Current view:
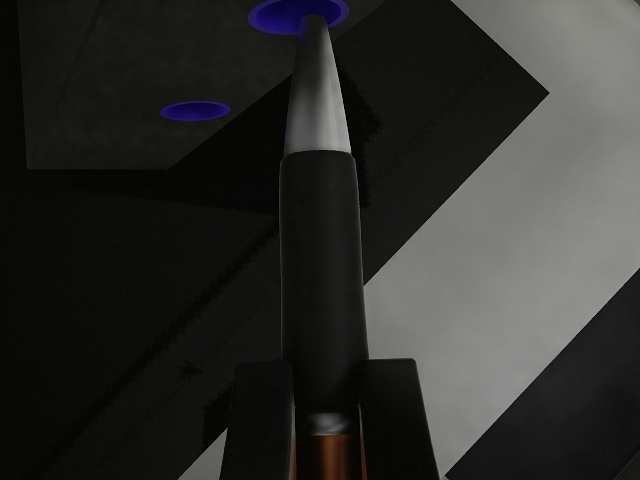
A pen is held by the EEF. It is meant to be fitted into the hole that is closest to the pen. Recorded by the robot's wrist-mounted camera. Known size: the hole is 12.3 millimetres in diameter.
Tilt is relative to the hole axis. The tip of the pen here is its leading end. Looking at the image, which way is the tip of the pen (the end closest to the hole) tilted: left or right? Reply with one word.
right
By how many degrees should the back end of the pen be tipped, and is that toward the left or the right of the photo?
3°, toward the right.
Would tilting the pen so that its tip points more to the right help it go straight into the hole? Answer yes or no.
no
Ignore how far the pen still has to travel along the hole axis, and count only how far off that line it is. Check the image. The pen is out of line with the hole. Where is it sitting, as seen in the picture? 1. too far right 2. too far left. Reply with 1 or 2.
1
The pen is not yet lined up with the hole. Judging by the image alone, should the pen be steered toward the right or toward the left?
Toward the left
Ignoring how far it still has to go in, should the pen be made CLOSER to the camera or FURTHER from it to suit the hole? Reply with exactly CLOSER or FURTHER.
FURTHER
